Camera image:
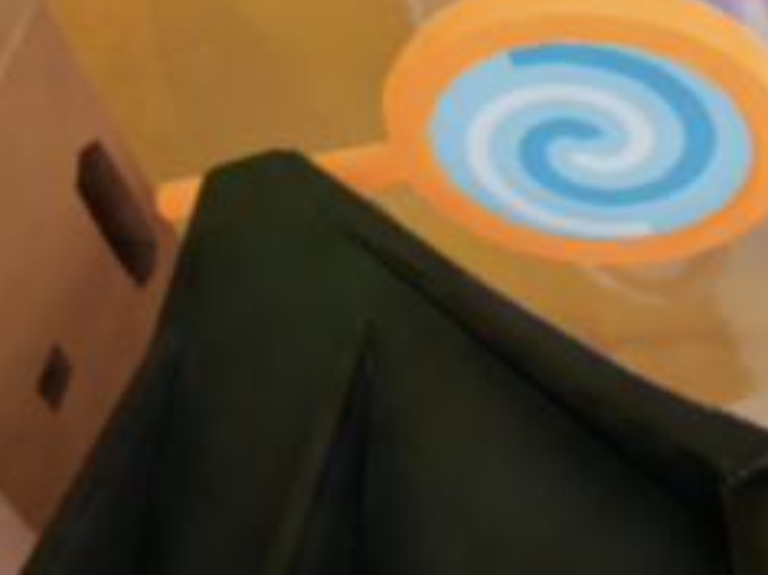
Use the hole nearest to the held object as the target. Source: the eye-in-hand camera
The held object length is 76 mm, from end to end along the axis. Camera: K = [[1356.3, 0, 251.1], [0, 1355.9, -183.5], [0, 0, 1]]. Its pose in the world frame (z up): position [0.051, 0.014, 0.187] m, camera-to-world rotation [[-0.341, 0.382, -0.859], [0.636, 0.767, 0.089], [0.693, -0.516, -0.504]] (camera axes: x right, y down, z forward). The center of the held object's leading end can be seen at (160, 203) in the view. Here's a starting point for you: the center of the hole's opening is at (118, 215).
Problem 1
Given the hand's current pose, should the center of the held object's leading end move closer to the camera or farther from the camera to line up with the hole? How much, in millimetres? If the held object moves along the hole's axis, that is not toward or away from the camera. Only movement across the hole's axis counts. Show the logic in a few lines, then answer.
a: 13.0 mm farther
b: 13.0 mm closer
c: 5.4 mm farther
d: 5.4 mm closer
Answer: Leading end at (160, 203), hole at (118, 215)
Gap along the axis ≈ 2.7 mm
Pushed straight in, it lands at (140, 202)
Its miss has a component of 21.1 px farther from the camera
Scale that way ≈ 3.93 px/mm
Offset = 21.1 / 3.93 = 5.4 mm
Answer: d
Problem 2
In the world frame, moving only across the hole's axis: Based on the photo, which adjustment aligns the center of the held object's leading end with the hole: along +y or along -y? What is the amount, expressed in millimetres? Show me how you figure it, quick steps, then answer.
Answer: Move down in the image ≈ 1.7 mm, along [0.62, 0.68, -0.38]
Move farther from the camera ≈ -5.4 mm, along [-0.78, 0.54, -0.31]
y: 1.7 × 0.68 + -5.4 × 0.54 = -1.8 mm
Answer: -y, 1.8 mm
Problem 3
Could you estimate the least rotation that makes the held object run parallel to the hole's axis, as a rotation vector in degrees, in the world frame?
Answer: [-12, 1, 0]
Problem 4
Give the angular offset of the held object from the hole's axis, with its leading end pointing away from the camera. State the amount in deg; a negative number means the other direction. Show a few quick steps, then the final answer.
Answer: If it were straight, the held object would be seen about 63° from end-on
It's seen about 56° from end-on
Its back end leans 63 - 56 = 7° closer to the camera, so its leading end points farther from the camera
Answer: 7
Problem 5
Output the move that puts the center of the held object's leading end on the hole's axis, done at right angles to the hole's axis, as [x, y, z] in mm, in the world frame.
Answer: [5.2, -1.8, 1.0]
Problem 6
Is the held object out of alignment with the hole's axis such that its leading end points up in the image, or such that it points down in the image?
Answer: Down
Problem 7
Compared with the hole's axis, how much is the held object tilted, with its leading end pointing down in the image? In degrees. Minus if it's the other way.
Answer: 10
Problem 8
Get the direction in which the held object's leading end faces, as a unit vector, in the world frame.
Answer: [0.01, -0.30, -0.95]
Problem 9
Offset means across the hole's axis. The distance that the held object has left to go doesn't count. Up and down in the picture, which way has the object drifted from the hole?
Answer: Up
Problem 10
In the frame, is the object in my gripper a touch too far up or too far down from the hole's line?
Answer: up
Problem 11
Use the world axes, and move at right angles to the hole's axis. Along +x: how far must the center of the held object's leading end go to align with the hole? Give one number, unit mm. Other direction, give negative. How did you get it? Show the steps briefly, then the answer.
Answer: Move down in the image ≈ 1.7 mm, along [0.62, 0.68, -0.38]
Move farther from the camera ≈ -5.4 mm, along [-0.78, 0.54, -0.31]
x: 1.7 × 0.62 + -5.4 × -0.78 = 5.3 mm
Answer: 5.3
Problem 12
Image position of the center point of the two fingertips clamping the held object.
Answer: (324, 164)
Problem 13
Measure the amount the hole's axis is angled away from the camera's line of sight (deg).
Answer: 61 degrees
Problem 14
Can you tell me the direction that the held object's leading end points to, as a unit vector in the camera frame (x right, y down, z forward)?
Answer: [-0.85, 0.27, 0.44]
